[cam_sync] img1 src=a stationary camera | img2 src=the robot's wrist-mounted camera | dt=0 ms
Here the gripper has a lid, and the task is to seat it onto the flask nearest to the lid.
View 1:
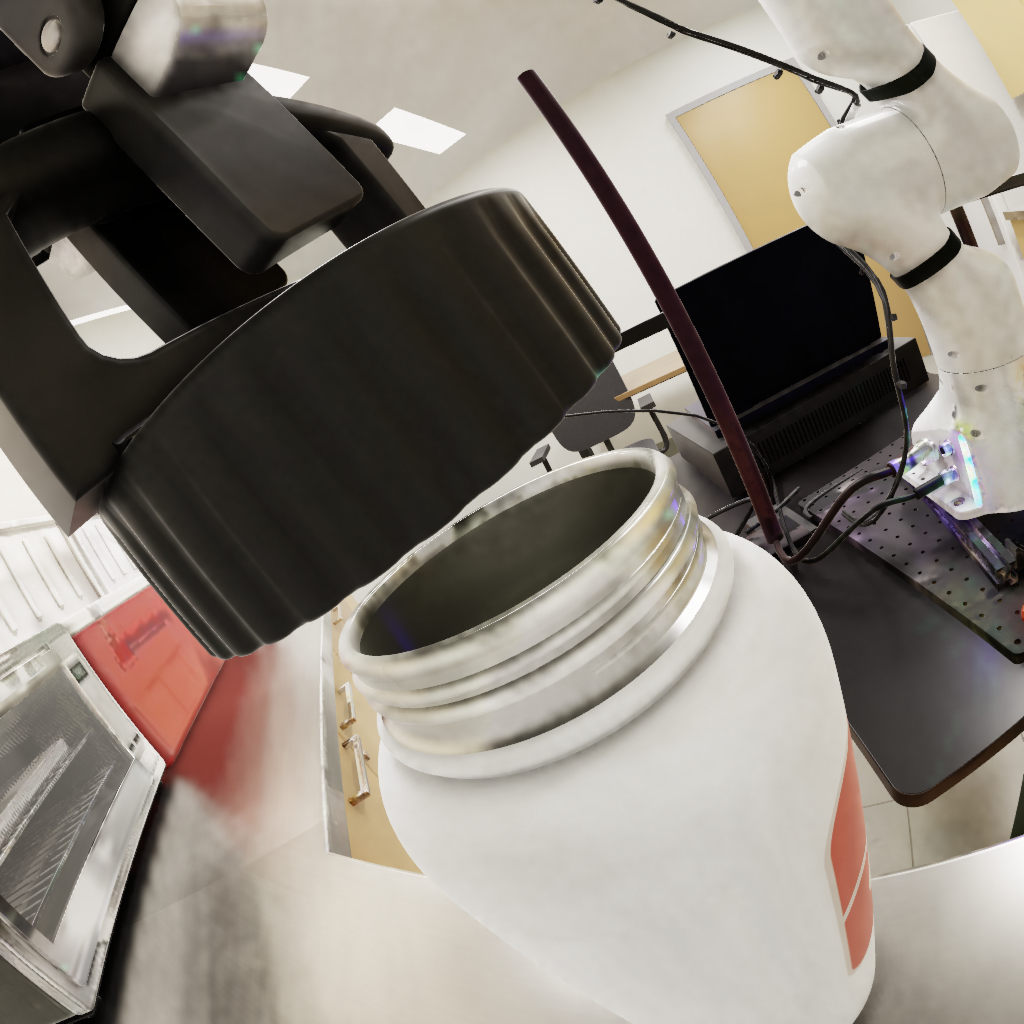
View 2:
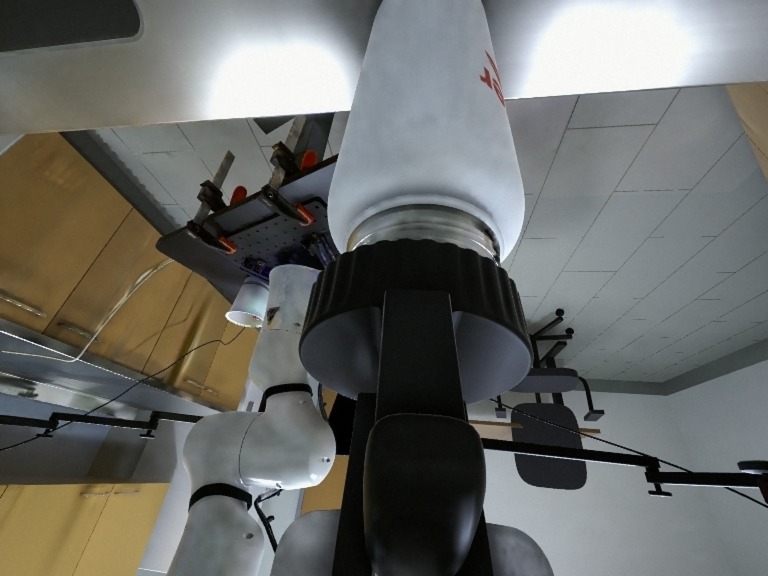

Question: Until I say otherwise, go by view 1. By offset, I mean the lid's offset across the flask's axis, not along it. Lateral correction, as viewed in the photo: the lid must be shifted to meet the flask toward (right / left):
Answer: Right

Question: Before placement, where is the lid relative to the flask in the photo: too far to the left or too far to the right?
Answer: It's too far to the left.

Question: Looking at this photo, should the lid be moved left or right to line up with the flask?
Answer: It should be moved right.

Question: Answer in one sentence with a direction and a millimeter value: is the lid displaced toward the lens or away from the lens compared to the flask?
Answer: It is displaced 11.9 mm toward the lens.

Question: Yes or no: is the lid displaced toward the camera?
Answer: Yes

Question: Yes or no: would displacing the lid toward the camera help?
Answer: No

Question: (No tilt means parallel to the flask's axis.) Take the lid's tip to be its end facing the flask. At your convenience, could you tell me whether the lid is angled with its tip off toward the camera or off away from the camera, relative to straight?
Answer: Away

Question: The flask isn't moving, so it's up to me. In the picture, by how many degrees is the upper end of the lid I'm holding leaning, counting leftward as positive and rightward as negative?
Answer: 6°

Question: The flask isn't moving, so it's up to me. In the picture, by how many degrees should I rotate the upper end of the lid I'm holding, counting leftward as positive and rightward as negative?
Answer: -6°

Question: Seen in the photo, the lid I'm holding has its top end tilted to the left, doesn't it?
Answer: Yes
